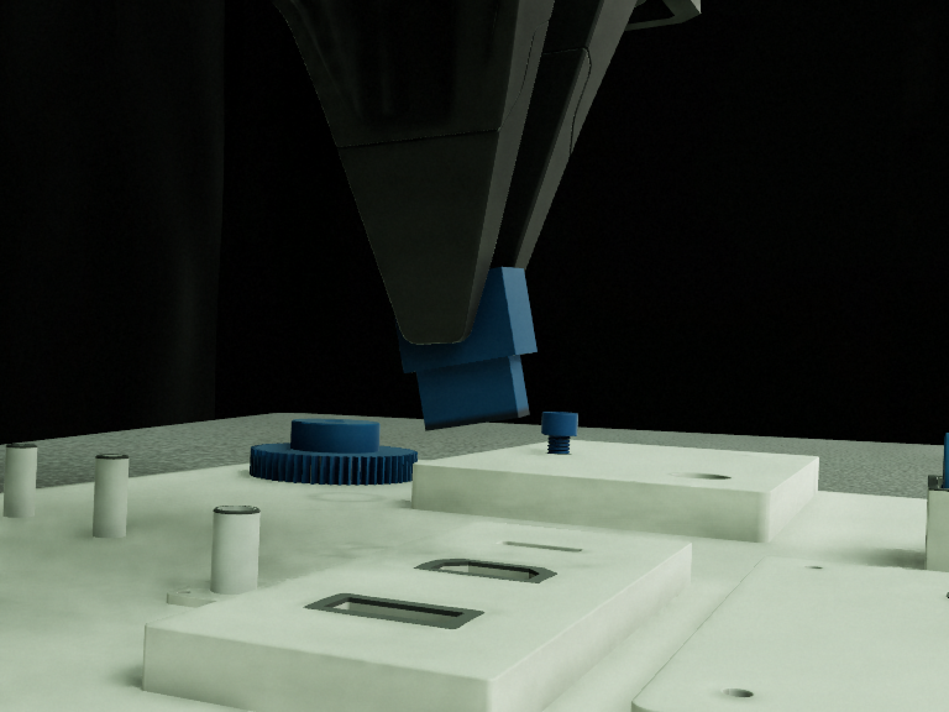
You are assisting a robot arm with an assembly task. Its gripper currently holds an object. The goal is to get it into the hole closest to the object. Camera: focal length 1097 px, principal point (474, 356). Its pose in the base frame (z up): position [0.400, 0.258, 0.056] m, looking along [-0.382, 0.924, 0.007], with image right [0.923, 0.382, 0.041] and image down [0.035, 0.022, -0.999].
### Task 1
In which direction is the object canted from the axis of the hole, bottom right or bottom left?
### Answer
right
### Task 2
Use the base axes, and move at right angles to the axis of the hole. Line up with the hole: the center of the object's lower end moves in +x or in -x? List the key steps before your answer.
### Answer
Move right ≈ 2.4 mm, along [0.93, 0.37, 0.00]
Move away from the camera ≈ -0.1 mm, along [-0.37, 0.93, 0.00]
x: 2.4 × 0.93 + -0.1 × -0.37 = 2.3 mm
Answer: +x
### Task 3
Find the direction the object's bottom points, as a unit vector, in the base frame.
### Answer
[0.19, 0.07, -0.98]
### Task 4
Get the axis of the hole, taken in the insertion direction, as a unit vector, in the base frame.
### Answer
[0.00, 0.00, -1.00]
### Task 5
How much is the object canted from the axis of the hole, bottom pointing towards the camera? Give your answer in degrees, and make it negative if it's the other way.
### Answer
0
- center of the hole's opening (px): (488, 569)
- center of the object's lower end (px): (480, 421)
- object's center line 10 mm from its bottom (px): (471, 365)
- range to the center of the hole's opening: 19.5 cm
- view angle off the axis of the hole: 79 degrees
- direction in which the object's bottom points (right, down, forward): [0.16, 0.99, -0.01]
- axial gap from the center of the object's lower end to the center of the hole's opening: 25.6 mm
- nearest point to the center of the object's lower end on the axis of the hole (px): (494, 422)
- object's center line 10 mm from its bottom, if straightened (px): (483, 364)
